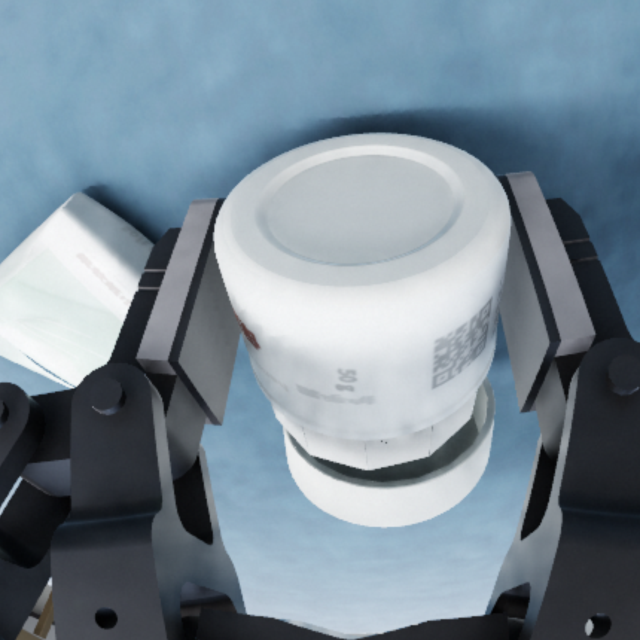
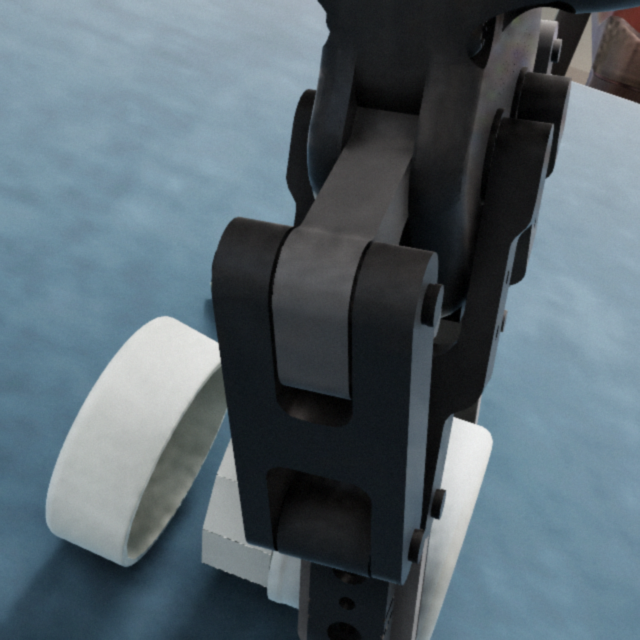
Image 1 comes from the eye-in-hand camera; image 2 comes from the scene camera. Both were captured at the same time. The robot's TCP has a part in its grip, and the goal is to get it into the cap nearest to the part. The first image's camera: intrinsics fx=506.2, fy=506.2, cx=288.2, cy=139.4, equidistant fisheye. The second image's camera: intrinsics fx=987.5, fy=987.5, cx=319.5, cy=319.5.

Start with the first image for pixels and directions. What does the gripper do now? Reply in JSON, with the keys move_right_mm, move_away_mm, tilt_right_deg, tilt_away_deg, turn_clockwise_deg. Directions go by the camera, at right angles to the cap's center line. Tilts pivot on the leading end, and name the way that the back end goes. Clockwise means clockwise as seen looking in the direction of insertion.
{"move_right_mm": 2.9, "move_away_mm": 3.9, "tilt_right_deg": 1, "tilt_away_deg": 8, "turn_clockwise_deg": 0}
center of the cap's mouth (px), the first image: (388, 400)
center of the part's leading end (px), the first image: (375, 377)
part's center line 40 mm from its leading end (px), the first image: (363, 239)
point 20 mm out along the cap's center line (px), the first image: (387, 342)
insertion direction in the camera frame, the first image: [0.12, 0.94, 0.32]
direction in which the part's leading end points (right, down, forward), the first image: [0.16, 0.88, 0.44]
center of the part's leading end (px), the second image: (246, 464)
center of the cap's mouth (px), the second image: (184, 458)
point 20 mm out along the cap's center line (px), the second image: (265, 499)
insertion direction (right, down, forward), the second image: [-0.90, -0.43, 0.12]
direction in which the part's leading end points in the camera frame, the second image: [-0.93, -0.31, 0.18]
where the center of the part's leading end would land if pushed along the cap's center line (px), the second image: (194, 438)
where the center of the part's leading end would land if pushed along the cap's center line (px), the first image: (376, 413)
